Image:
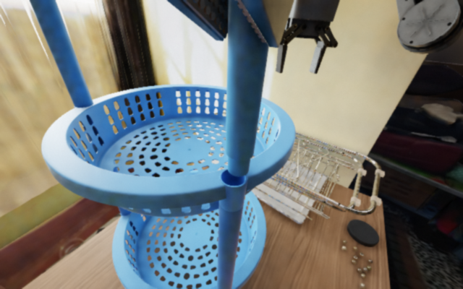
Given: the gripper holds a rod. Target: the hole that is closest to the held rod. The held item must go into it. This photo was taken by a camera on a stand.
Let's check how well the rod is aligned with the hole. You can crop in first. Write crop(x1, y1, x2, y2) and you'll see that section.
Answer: crop(180, 100, 280, 200)
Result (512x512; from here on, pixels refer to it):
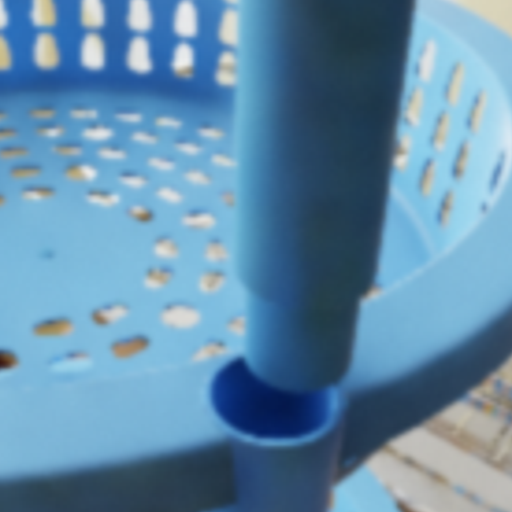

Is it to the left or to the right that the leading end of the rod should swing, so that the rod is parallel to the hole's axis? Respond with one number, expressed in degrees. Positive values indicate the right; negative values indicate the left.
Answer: -0.8

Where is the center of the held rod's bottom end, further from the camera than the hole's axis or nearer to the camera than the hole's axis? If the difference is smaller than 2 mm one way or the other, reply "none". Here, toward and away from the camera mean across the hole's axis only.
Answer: Further

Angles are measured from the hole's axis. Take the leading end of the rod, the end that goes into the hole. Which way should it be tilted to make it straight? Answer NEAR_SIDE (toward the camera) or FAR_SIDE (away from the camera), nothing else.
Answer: NEAR_SIDE

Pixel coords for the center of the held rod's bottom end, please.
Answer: (297, 354)

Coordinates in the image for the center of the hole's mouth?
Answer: (273, 393)

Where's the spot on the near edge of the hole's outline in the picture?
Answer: (268, 438)

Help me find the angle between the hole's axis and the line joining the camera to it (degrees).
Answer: 47.3

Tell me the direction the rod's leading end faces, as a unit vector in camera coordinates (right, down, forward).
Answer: [-0.04, 0.81, 0.59]

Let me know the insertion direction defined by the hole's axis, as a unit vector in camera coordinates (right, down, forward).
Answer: [-0.06, 0.84, 0.54]

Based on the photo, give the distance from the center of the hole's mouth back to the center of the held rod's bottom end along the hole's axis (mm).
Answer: 4

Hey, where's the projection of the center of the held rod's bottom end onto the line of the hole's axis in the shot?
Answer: (275, 372)
